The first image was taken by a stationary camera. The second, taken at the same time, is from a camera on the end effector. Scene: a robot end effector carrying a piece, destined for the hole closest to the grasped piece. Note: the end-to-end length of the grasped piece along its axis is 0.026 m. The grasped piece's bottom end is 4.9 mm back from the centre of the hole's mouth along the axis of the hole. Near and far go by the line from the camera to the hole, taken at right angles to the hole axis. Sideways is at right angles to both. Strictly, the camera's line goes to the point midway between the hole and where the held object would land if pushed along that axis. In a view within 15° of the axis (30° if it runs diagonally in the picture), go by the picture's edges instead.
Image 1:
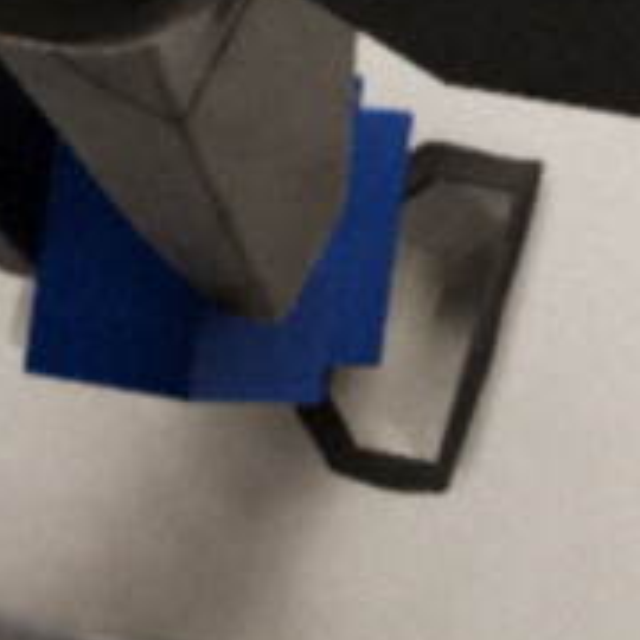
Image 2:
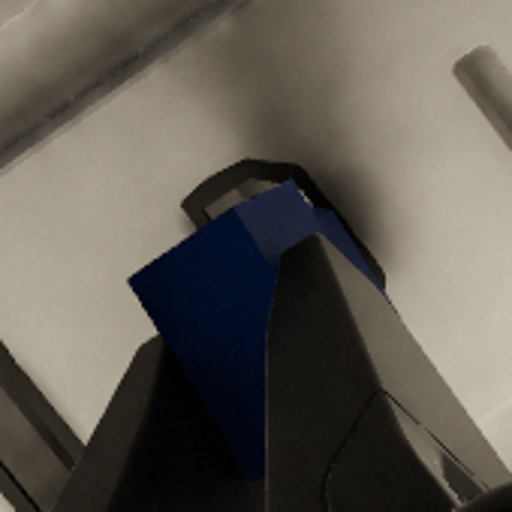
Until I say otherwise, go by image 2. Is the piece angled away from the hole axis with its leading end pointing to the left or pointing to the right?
right

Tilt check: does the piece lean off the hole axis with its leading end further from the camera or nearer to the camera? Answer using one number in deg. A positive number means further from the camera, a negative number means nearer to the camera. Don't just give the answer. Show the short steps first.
Leading end at (334, 285)
20 mm back along its center line: (264, 330)
If it were straight, that would be at (301, 378)
The difference has a component of 27.4 px nearer to the camera
At about 10.08 px/mm, that's 27.4 / 10.08 = 2.7 mm
Its tail end leans asin(2.7 / 20) = 8° that way, so its leading end points further from the camera
Answer: 8

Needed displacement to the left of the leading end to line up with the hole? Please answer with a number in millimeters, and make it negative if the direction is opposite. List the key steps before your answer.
Leading end at (334, 285), hole at (293, 256)
Gap along the axis ≈ 4.9 mm
Pushed straight in, it lands at (342, 265)
Its miss has a component of 48.6 px to the right
Scale that way ≈ 9.86 px/mm
Offset = 48.6 / 9.86 = 4.9 mm
Answer: 4.9

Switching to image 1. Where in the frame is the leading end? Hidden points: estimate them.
(343, 230)

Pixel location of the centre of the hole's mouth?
(410, 313)

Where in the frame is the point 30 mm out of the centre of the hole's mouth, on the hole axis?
(183, 175)

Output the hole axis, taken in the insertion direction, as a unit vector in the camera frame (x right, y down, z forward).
[0.48, 0.32, 0.82]

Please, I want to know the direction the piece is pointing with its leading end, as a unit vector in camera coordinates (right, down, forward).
[0.52, 0.06, 0.85]

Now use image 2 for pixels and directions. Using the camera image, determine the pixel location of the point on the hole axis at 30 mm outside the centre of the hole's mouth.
(235, 394)

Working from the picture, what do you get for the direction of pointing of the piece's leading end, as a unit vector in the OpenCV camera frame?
[0.29, -0.02, 0.96]

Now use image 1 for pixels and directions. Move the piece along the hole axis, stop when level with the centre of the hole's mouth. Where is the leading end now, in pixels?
(379, 252)

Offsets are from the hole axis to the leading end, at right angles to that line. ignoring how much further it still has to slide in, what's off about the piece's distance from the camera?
it's too far

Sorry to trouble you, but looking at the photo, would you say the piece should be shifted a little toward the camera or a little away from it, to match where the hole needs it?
toward
